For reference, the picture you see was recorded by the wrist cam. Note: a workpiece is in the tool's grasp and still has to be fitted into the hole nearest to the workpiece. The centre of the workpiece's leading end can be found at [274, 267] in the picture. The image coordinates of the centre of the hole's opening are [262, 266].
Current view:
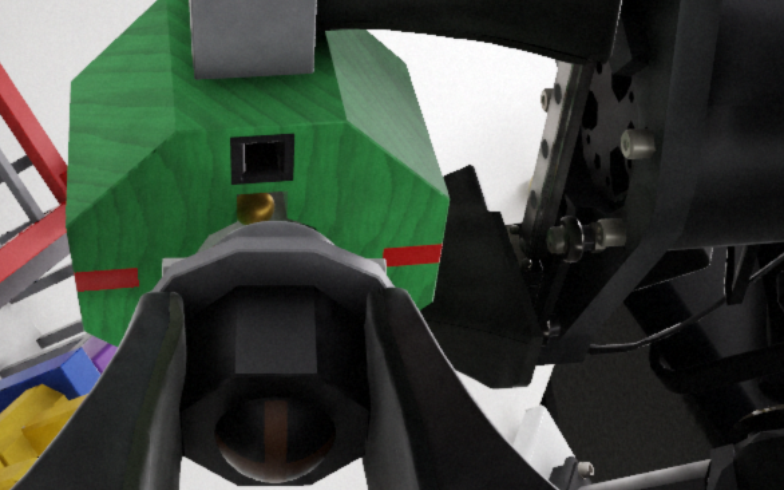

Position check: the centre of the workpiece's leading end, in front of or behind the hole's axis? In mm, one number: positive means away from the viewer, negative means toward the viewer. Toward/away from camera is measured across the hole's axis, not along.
-16
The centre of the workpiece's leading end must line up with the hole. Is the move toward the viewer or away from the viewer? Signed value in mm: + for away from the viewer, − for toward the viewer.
16
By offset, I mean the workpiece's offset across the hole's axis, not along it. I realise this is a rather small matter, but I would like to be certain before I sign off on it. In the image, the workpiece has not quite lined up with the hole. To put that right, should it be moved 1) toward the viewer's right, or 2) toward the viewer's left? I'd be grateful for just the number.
2
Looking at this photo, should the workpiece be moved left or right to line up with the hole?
It should be moved left.
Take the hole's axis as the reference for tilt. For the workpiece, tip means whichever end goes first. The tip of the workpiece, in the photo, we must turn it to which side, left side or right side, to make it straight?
left
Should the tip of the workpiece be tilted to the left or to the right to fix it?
The tip should be tilted to the left.
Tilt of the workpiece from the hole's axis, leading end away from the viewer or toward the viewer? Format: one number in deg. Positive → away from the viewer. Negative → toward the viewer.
2
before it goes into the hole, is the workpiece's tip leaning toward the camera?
no
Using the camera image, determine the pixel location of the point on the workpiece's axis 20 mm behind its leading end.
[274, 366]
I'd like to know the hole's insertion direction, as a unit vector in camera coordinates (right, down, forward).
[-0.14, -0.69, 0.71]
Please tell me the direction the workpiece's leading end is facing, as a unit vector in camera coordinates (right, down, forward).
[-0.04, -0.67, 0.74]
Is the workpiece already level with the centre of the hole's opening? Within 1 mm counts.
No
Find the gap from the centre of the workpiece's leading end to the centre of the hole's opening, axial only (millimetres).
15
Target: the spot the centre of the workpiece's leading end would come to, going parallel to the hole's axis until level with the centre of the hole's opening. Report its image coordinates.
[265, 203]
